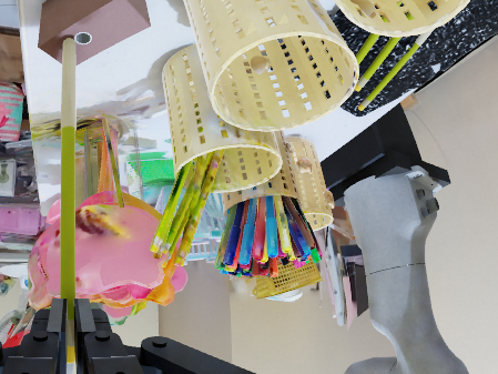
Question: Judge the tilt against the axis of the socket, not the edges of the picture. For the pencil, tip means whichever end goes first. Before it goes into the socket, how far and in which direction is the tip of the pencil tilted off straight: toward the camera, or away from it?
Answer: 4° toward the camera

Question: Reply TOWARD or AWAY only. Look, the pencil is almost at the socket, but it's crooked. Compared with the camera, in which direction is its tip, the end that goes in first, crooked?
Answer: TOWARD

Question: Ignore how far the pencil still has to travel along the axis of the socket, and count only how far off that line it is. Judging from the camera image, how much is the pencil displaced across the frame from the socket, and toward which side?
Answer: 8.1 mm toward the left
